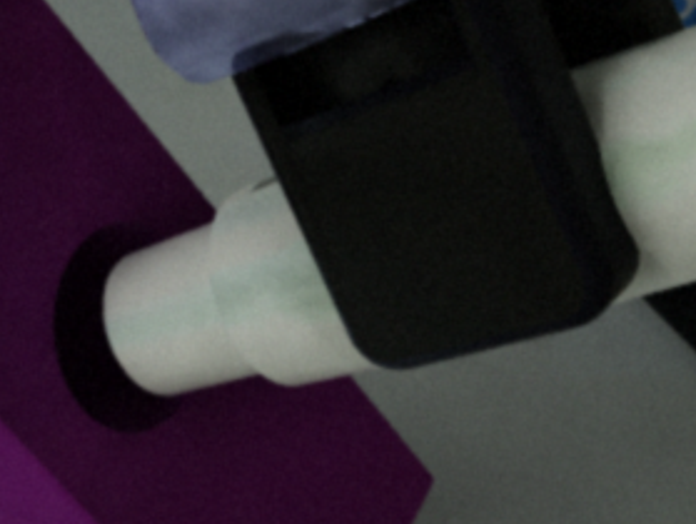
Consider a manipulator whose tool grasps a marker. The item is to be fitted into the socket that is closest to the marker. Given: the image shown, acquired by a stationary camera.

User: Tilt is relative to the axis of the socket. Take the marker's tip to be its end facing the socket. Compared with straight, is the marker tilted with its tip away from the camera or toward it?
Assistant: It's tilted with its tip toward the camera.
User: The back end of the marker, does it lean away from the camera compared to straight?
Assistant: Yes
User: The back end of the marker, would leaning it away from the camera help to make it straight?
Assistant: No
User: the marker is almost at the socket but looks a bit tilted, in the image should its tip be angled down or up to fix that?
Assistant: its tip should be angled up.
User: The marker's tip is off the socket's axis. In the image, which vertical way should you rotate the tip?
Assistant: Up
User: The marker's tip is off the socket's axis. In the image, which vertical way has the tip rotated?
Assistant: Down
